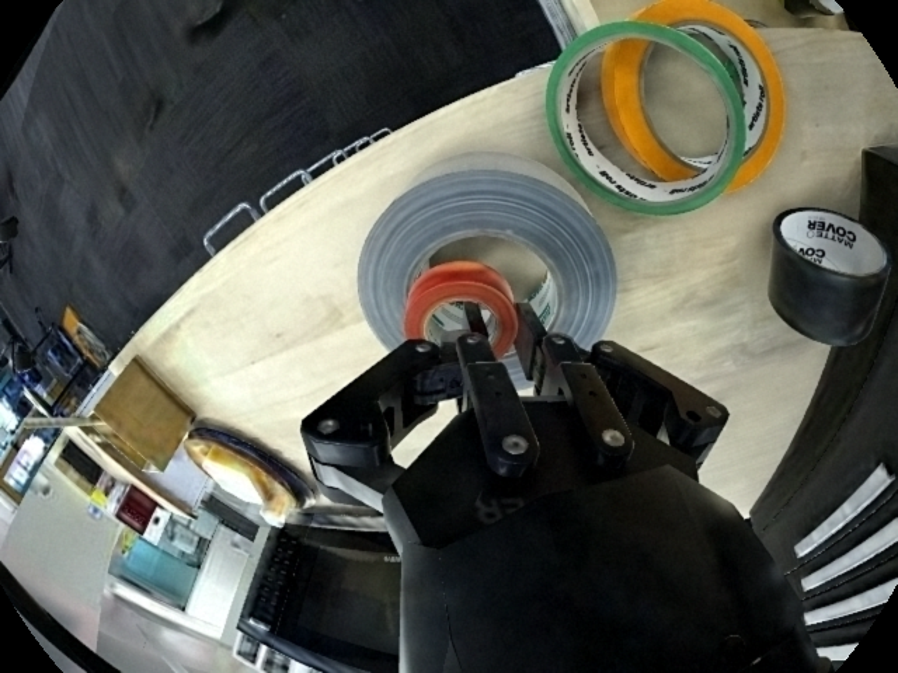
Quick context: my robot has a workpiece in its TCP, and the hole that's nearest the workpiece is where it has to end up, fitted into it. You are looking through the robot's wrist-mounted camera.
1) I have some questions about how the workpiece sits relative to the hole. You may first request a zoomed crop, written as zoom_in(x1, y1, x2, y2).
zoom_in(320, 150, 600, 430)
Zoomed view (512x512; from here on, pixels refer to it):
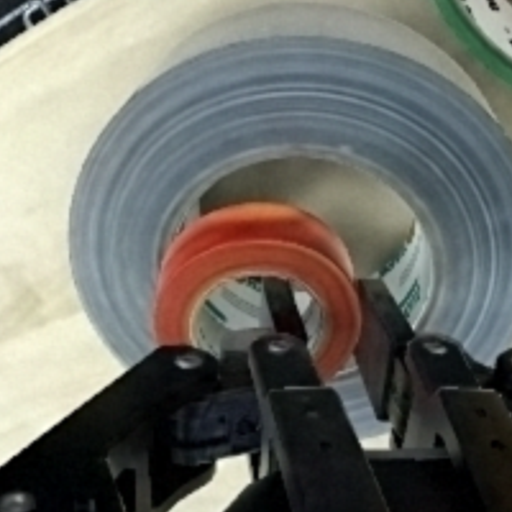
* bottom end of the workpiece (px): x=256, y=287
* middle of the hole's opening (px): x=300, y=279
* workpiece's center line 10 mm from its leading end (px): x=258, y=309
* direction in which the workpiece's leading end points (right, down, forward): [-0.02, -0.63, 0.78]
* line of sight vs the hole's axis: 35°
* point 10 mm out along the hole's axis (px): x=298, y=300
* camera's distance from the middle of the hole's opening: 18.3 cm
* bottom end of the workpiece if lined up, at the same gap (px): x=299, y=291
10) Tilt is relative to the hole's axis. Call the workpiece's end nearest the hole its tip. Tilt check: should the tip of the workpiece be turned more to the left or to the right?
right
